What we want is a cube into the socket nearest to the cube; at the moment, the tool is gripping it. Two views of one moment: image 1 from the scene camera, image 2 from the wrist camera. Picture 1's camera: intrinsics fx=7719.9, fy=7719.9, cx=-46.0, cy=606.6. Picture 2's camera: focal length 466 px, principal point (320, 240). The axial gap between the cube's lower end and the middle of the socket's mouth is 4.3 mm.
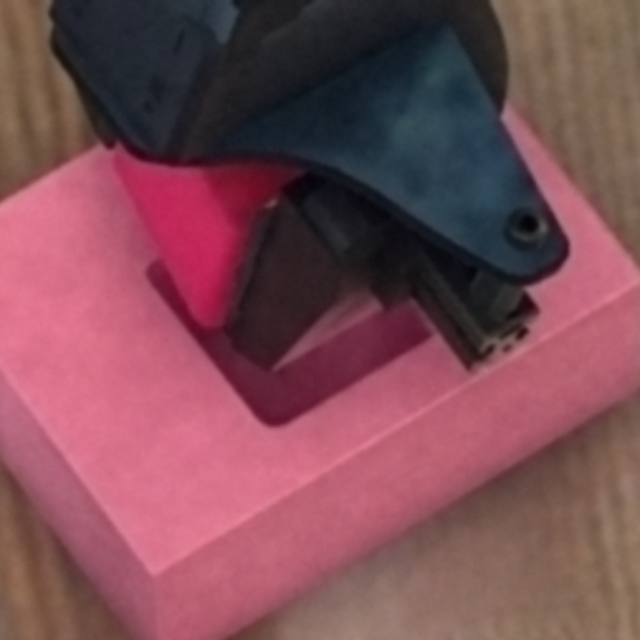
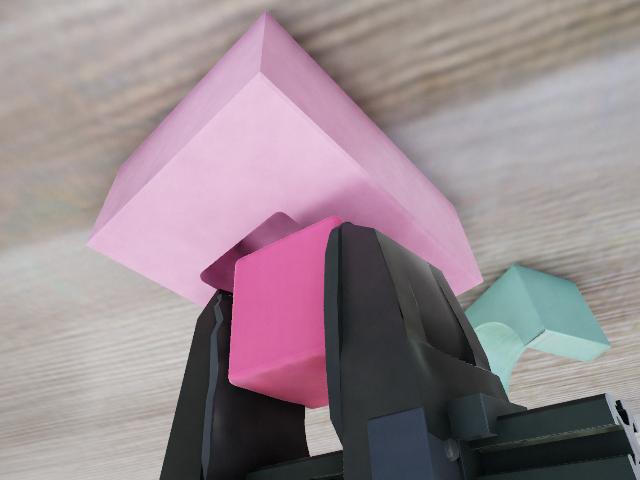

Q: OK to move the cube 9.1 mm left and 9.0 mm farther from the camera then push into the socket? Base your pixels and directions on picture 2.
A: Not yet. Tilt the cube's back end 12° closer to the camera, pivoting on its leading end. Turn it 7° counterclockwise, as seen from its back end. Then make that move, and guide it straight in.
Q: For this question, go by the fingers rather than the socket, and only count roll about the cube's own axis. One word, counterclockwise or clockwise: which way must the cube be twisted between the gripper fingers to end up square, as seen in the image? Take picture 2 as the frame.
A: counterclockwise
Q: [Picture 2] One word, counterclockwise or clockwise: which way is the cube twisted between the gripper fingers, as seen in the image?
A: clockwise
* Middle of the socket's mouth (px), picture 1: (301, 293)
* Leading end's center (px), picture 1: (248, 213)
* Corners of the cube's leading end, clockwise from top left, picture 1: (106, 159), (299, 91), (391, 267), (196, 337)
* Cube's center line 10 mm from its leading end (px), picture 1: (261, 180)
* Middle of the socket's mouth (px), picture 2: (282, 276)
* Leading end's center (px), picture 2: (319, 264)
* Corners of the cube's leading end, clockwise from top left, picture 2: (229, 259), (335, 210), (402, 269), (306, 303)
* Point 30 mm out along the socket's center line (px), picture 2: (281, 381)
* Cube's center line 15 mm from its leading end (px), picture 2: (322, 321)
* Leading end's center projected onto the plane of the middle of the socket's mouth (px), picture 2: (318, 251)
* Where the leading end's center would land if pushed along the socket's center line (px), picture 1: (249, 228)
